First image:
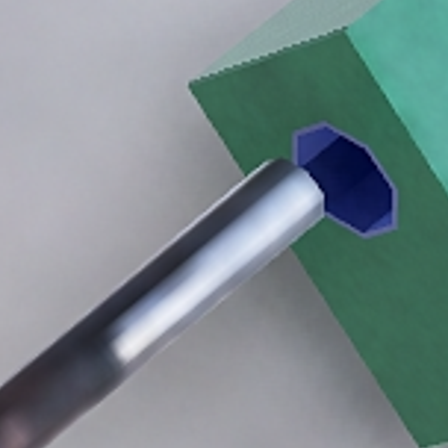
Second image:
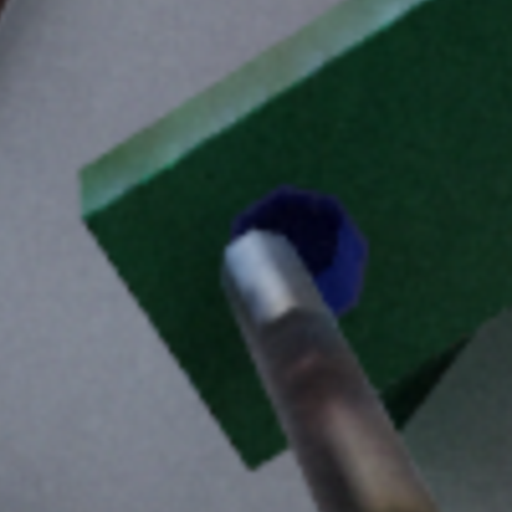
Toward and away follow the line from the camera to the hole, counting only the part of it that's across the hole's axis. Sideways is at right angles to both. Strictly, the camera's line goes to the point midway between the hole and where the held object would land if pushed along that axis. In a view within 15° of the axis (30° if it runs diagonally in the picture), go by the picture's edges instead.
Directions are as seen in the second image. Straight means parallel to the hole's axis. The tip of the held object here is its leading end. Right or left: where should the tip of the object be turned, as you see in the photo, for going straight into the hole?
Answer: right

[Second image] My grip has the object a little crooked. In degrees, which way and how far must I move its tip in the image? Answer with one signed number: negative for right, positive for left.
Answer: -2°

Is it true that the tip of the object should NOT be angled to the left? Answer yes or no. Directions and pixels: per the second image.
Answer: yes

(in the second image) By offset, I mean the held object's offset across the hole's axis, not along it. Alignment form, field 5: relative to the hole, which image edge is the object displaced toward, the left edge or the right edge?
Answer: Left edge

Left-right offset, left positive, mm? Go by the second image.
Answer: 4 mm
